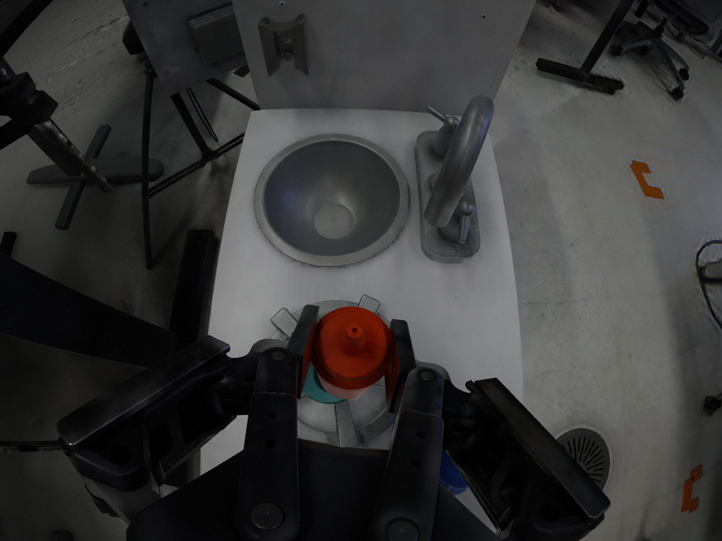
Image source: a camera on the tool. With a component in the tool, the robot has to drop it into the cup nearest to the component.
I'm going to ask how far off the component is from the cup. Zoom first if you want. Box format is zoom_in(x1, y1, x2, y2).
zoom_in(250, 280, 420, 450)
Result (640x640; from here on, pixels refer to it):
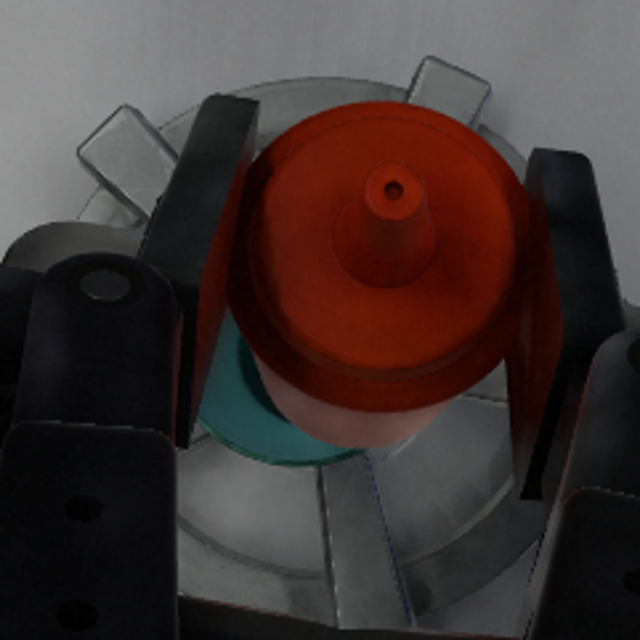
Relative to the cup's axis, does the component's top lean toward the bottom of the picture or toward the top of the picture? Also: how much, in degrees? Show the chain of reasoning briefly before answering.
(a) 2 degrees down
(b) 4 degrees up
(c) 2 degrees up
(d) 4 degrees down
Lower end at (359, 347)
50 mm back along its center line: (370, 302)
If it were straight, that would be at (355, 326)
The difference has a component of 24.2 px toward the top of the picture
At about 7.35 px/mm, that's 24.2 / 7.35 = 3.3 mm
Its top leans asin(3.3 / 50) = 4° that way, so its lower end points toward the bottom of the picture
So: b
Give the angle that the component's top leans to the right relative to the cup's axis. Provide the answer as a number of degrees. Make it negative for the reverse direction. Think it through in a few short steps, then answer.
Lower end at (359, 347)
50 mm back along its center line: (370, 302)
If it were straight, that would be at (355, 326)
The difference has a component of 14.7 px to the right
At about 7.49 px/mm, that's 14.7 / 7.49 = 2.0 mm
Its top leans asin(2.0 / 50) = 2° that way, so its lower end points to the left
So: +2
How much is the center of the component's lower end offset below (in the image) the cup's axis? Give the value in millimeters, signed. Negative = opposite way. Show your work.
Lower end at (359, 347), cup at (298, 331)
Gap along the axis ≈ 7.9 mm
Pushed straight in, it lands at (360, 350)
Its miss has a component of 18.1 px toward the bottom of the picture
Scale that way ≈ 5.59 px/mm
Offset = 18.1 / 5.59 = 3.2 mm
So: +3.2
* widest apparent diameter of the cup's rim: 263 px
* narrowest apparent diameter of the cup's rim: 255 px
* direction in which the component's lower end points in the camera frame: [-0.07, 0.40, 0.92]
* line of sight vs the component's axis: 7 degrees
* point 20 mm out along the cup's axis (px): (291, 322)
